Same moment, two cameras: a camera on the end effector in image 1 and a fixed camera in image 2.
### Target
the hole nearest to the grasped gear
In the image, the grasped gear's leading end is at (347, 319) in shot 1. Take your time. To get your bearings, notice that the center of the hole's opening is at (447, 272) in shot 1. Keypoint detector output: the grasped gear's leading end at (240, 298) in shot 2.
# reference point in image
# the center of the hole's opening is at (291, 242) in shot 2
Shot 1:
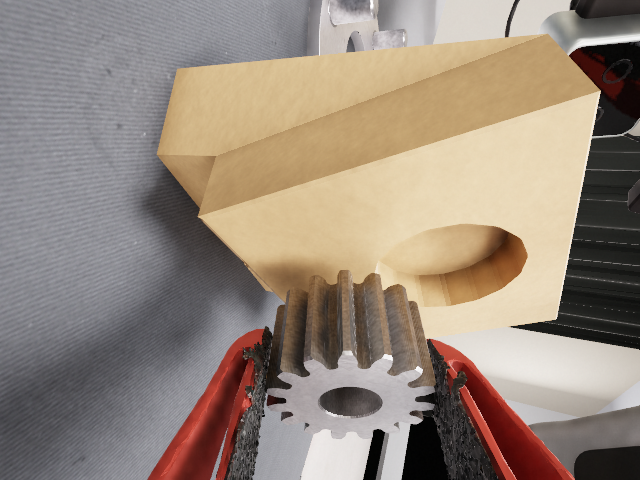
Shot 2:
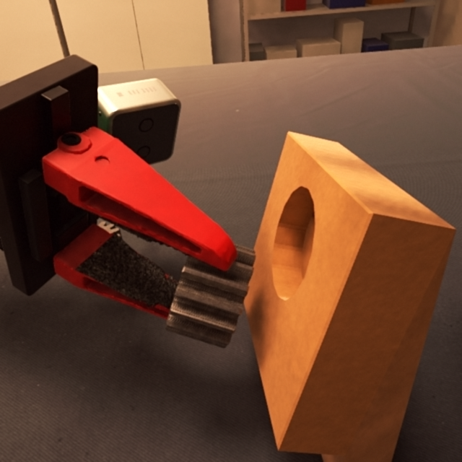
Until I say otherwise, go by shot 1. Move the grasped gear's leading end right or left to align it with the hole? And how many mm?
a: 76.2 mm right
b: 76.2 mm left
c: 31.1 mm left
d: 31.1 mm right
d
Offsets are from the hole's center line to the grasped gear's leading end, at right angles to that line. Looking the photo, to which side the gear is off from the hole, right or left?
Left
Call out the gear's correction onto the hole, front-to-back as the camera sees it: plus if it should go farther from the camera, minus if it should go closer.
-0.8 mm
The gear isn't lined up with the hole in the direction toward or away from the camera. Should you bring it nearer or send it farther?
Nearer
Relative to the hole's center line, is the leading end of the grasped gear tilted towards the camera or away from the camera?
away
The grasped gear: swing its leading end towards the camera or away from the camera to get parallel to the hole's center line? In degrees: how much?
towards, 12°
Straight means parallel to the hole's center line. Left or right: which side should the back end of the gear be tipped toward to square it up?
Left
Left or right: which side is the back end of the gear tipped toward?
Right
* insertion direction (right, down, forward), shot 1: [0.01, -0.78, 0.63]
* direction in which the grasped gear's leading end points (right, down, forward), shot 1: [0.03, -0.63, 0.78]
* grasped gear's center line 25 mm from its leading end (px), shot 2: (182, 280)
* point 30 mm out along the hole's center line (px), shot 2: (214, 229)
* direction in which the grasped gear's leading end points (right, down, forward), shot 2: [0.95, 0.31, 0.03]
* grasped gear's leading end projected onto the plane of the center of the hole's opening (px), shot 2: (267, 302)
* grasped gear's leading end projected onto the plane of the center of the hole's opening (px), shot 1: (345, 285)
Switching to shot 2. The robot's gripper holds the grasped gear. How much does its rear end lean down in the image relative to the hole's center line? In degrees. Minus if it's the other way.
-9
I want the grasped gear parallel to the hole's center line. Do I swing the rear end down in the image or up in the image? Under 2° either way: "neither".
down
